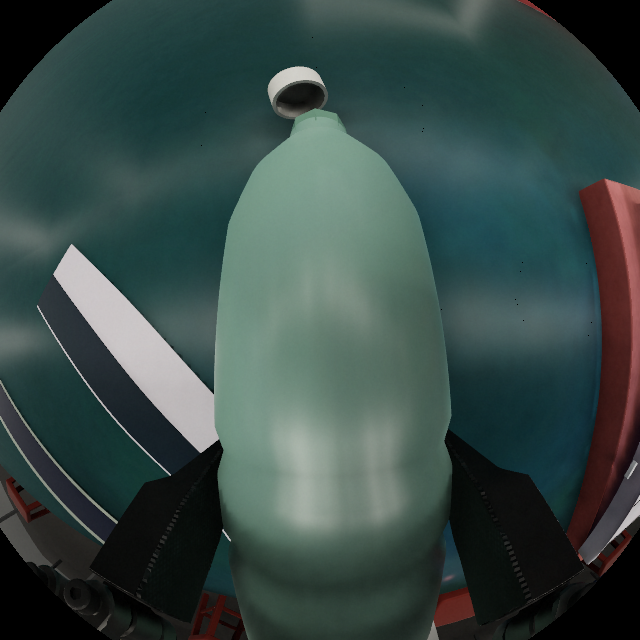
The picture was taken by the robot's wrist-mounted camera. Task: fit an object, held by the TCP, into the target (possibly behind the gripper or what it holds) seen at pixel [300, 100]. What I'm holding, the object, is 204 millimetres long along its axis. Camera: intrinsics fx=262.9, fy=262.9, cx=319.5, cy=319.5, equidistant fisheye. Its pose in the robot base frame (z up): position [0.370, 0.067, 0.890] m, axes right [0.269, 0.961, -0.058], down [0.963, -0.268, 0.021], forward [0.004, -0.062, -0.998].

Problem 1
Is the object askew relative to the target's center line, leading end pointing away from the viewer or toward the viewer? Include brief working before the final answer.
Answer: If it were straight, the object would be seen about 51° from end-on
It's seen about 33° from end-on
Its back end leans 51 - 33 = 18° toward the viewer, so its leading end points away from the viewer
=> away
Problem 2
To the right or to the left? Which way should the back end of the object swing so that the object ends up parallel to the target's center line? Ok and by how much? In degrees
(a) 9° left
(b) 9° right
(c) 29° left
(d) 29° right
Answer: b
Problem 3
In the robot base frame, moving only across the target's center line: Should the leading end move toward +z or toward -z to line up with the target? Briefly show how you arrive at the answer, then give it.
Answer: Move to the right ≈ -2.4 mm, along [0.00, 0.99, 0.15]
Move away from the viewer ≈ 6.9 mm, along [0.00, 0.15, -0.99]
z: -2.4 × 0.15 + 6.9 × -0.99 = -7.2 mm
=> -z
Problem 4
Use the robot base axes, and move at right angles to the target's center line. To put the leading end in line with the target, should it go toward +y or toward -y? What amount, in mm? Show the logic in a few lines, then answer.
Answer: Move to the right ≈ -2.4 mm, along [0.00, 0.99, 0.15]
Move away from the viewer ≈ 6.9 mm, along [0.00, 0.15, -0.99]
y: -2.4 × 0.99 + 6.9 × 0.15 = -1.3 mm
=> 1.3 mm -y
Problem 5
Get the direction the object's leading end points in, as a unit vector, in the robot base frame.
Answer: [-0.93, 0.21, -0.29]
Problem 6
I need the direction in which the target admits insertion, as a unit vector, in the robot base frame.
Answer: [-1.00, 0.00, 0.00]
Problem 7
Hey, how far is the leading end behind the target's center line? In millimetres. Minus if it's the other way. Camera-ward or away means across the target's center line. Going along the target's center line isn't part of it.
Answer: -6.9
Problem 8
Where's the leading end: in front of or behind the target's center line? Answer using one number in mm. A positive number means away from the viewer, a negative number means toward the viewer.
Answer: -6.9
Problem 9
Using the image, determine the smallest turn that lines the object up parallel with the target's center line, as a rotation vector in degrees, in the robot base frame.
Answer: [0, 17, 12]
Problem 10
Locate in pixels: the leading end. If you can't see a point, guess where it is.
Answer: x=318, y=130
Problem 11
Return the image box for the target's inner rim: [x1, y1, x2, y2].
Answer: [276, 82, 324, 117]
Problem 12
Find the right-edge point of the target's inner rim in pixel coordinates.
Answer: x=324, y=92
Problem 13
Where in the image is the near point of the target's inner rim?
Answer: x=293, y=84
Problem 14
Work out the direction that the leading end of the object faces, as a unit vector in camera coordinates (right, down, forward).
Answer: [-0.04, -0.96, 0.28]
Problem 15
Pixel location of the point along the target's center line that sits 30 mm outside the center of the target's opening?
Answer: x=315, y=138
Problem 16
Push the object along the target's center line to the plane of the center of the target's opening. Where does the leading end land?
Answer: x=301, y=91
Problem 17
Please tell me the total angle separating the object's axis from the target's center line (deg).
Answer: 21
